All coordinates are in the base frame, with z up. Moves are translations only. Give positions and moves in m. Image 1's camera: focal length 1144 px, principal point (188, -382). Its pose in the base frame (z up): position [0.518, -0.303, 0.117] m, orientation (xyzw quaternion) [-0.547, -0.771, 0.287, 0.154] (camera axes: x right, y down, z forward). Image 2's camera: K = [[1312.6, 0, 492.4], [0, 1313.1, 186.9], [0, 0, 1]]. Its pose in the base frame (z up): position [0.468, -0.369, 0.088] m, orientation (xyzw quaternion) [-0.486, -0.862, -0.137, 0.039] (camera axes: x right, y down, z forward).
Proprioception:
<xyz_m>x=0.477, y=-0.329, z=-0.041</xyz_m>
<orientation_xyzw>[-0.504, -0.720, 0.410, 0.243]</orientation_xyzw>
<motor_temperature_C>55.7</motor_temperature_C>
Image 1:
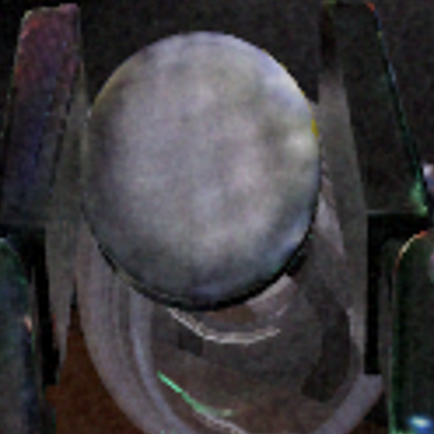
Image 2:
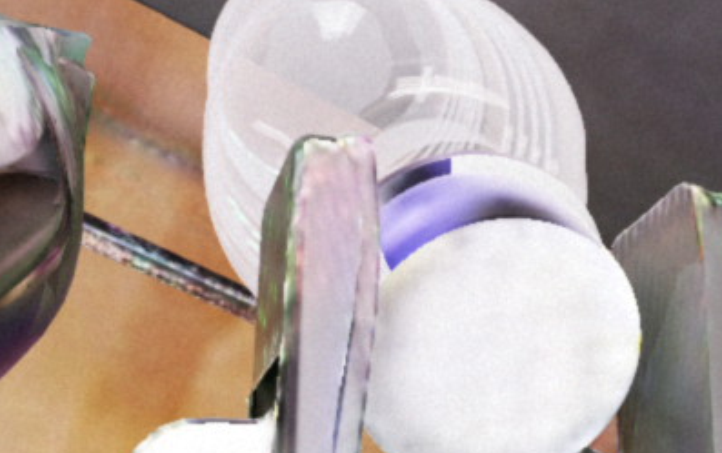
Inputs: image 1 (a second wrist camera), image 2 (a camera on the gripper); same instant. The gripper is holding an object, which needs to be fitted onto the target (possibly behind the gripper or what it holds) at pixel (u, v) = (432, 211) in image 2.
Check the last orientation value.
[-0.504, -0.720, 0.410, 0.243]
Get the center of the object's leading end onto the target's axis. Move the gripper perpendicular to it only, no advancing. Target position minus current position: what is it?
x=-0.001, y=0.003, z=0.000
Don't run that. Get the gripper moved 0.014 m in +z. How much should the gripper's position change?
x=0.000, y=0.000, z=0.014
